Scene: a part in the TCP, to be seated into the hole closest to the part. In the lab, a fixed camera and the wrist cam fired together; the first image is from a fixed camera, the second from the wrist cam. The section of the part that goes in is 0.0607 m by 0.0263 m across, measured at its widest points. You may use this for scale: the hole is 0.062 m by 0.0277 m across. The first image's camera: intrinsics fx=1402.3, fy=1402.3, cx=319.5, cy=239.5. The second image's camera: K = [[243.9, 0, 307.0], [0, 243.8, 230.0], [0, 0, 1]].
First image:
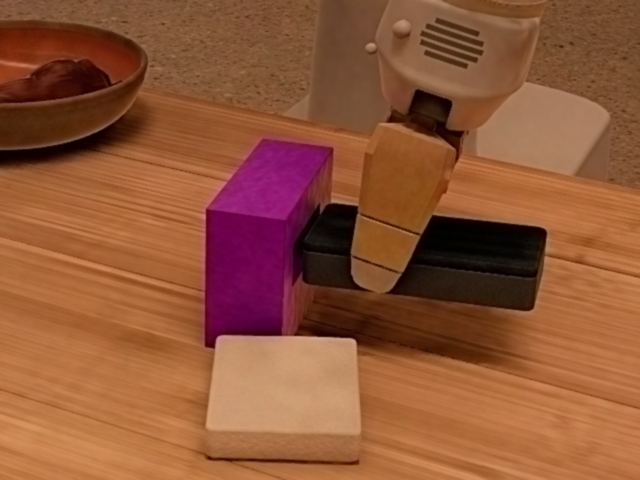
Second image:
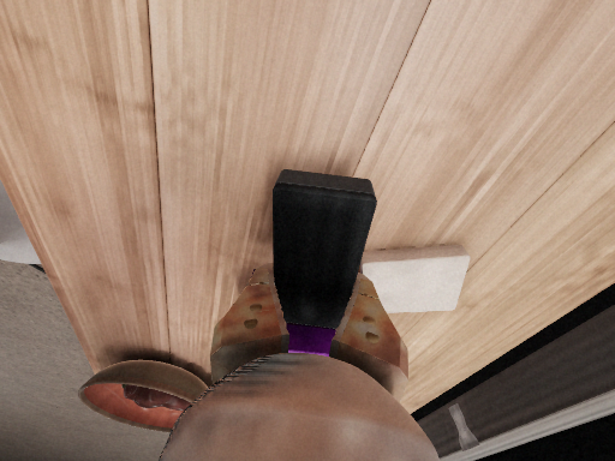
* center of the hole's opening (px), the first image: (306, 243)
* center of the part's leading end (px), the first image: (313, 241)
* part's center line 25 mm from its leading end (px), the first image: (355, 246)
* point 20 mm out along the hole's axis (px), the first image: (340, 248)
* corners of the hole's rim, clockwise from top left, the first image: (320, 201), (318, 243), (292, 288), (293, 244)
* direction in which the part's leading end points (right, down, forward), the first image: [-0.97, -0.12, 0.20]
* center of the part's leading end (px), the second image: (309, 313)
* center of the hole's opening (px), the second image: (306, 313)
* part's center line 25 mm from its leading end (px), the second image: (312, 295)
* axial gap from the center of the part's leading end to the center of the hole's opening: 5 mm
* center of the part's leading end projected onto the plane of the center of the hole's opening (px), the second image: (309, 316)
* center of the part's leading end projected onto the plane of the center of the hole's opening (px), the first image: (305, 240)
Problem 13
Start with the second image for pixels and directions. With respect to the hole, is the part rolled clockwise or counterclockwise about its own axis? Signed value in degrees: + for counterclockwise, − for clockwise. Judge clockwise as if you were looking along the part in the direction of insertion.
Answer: -1
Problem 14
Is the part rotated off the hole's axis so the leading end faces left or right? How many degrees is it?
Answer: 1 degree right
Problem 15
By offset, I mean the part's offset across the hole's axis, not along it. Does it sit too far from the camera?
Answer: No.
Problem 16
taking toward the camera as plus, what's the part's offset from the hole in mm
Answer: +3 mm
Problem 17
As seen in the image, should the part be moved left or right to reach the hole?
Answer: Left
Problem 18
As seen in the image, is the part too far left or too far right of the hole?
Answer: Too far right
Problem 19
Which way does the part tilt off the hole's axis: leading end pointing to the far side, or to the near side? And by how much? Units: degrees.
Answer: 1 degree to the far side
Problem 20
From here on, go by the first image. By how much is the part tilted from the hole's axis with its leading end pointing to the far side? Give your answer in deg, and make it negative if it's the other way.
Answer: 0
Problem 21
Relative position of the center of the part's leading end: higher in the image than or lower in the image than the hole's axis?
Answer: higher
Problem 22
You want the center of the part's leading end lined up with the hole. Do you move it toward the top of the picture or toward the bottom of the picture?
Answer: down
